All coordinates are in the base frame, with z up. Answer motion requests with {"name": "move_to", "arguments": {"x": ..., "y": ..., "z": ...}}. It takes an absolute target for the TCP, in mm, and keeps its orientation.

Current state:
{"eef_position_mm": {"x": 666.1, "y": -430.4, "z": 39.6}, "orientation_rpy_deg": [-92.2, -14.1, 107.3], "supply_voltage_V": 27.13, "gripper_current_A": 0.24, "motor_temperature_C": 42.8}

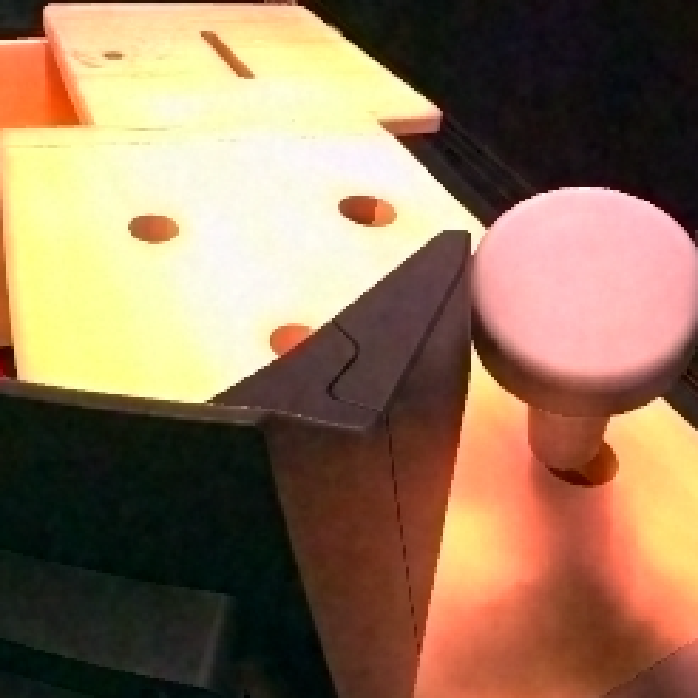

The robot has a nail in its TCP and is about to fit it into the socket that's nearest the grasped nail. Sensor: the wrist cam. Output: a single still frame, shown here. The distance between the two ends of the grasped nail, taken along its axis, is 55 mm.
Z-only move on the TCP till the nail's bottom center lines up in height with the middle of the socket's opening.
{"name": "move_to", "arguments": {"x": 666.1, "y": -430.4, "z": 35.1}}

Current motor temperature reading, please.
42.8 C
